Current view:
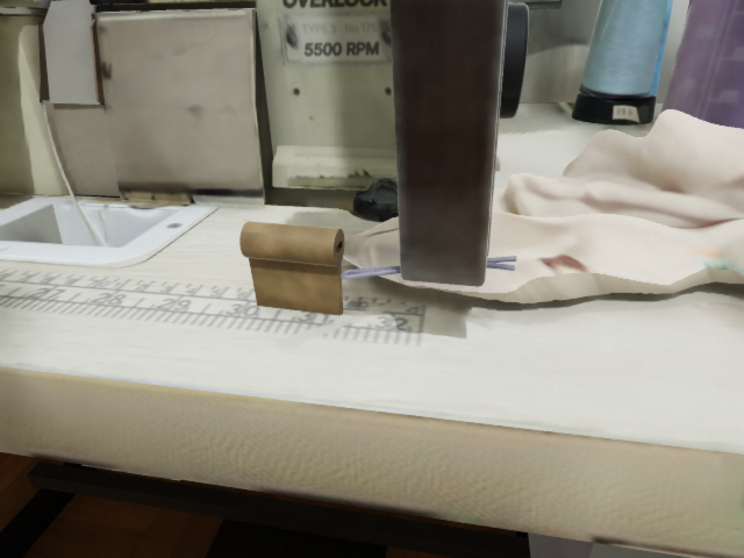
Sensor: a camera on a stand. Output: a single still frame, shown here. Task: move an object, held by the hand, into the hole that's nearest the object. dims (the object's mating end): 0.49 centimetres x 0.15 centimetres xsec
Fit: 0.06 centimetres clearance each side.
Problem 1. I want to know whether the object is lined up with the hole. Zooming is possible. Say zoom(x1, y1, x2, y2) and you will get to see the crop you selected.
zoom(280, 200, 400, 320)
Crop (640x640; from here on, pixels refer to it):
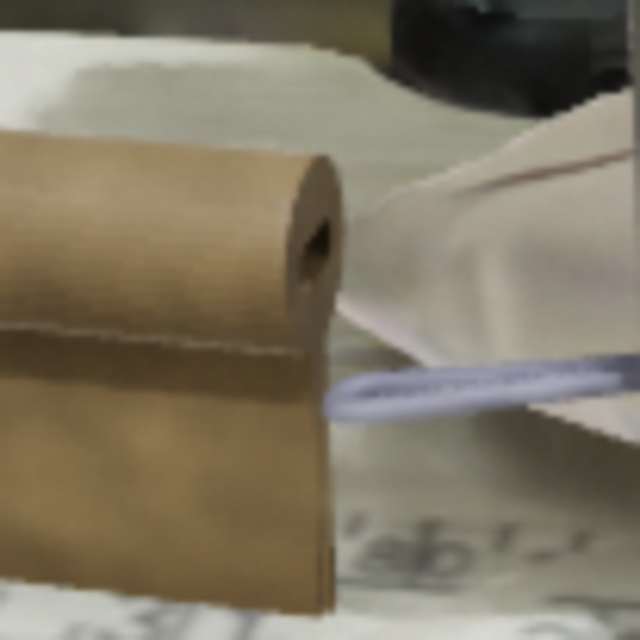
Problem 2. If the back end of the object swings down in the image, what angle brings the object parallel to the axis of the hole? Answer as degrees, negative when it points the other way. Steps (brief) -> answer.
Leading end at (323, 402)
10 mm back along its center line: (493, 387)
If it were straight, that would be at (496, 419)
The difference has a component of 31.8 px up in the image
At about 18.12 px/mm, that's 31.8 / 18.12 = 1.8 mm
Its back end leans asin(1.8 / 10) = 10° that way, so its leading end points down in the image
So: 10
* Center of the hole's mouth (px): (315, 254)
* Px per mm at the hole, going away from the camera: 5.1
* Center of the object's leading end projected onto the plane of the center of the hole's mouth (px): (288, 398)
